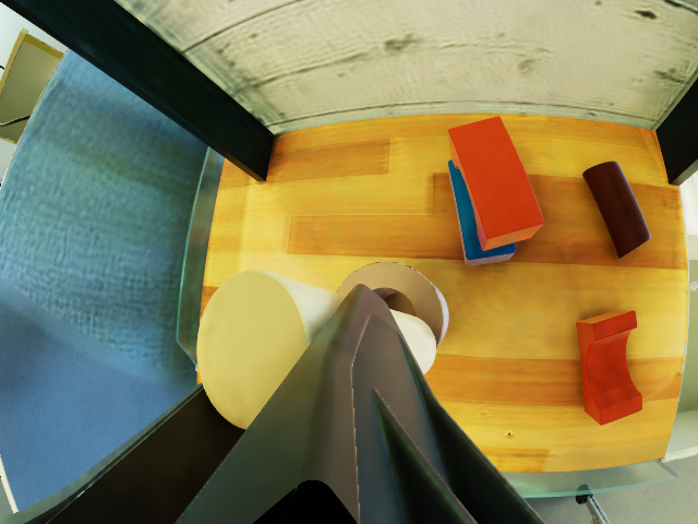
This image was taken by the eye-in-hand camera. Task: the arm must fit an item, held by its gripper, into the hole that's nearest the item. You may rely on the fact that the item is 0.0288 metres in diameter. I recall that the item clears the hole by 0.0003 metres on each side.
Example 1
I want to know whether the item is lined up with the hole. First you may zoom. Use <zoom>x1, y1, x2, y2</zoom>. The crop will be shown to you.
<zoom>210, 184, 550, 524</zoom>
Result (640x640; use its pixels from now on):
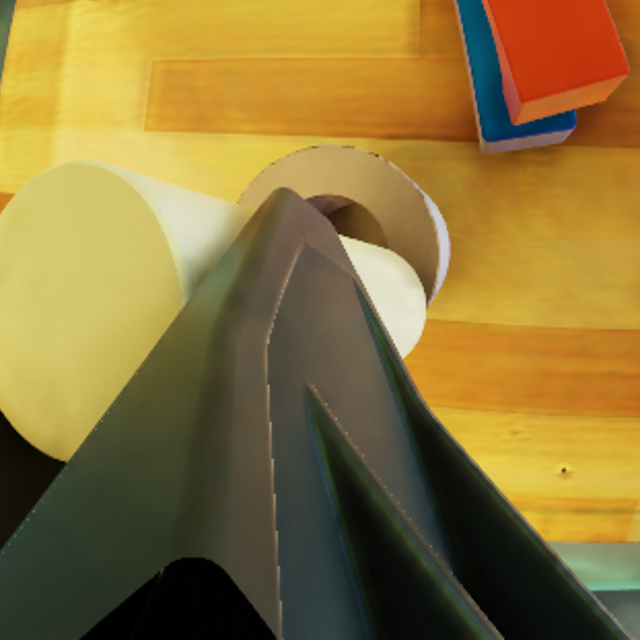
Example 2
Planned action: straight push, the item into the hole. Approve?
No. Swing the item's back end 7.5° right and 5.6° down in the image, pivoting on its leading end. Shift the item 9.9 mm left and 11.8 mm up in the image. Then guide it straight in.
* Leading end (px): (363, 309)
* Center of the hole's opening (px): (326, 256)
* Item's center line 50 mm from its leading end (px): (259, 313)
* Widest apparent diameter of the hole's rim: 124 px
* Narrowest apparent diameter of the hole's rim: 120 px
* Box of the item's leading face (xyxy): [304, 245, 427, 372]
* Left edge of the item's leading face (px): (304, 308)
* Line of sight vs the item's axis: 17.7°
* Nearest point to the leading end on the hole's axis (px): (321, 257)
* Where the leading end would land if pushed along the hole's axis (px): (368, 306)
